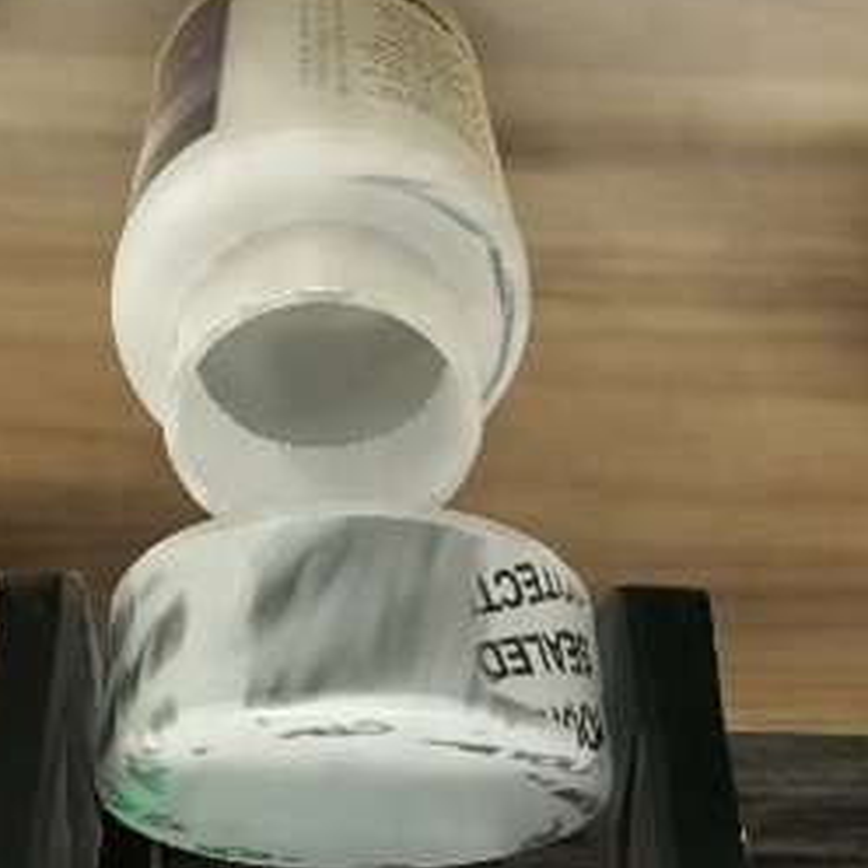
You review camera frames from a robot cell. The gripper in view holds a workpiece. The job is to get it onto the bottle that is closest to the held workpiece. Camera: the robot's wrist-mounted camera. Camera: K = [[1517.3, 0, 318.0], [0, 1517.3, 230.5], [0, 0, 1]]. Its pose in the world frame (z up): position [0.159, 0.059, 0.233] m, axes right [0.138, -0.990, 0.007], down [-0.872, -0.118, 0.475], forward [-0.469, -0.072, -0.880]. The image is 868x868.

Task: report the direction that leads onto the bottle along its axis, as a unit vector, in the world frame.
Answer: [0.00, 0.00, -1.00]

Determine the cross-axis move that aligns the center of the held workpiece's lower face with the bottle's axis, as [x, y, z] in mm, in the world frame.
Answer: [-0.8, 1.8, 0.0]

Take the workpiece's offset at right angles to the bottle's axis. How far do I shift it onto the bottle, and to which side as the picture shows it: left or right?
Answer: 2 mm to the left

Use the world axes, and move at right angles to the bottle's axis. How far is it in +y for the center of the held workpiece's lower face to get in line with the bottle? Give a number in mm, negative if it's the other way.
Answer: 2

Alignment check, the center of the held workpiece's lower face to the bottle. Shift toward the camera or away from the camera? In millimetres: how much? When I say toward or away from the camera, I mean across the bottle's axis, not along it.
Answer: Away, 1 mm

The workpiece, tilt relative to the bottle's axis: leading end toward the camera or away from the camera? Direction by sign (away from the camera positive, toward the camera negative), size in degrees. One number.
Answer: -24

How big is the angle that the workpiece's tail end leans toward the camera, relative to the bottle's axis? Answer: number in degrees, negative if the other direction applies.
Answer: -24
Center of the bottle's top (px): (323, 426)
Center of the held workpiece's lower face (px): (349, 602)
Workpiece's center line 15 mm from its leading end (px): (350, 786)
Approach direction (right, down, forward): [-0.01, -0.47, 0.88]
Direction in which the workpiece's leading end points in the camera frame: [0.01, -0.79, 0.61]
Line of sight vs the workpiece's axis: 66 degrees
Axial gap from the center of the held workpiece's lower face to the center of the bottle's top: 26 mm
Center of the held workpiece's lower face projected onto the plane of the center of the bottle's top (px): (343, 421)
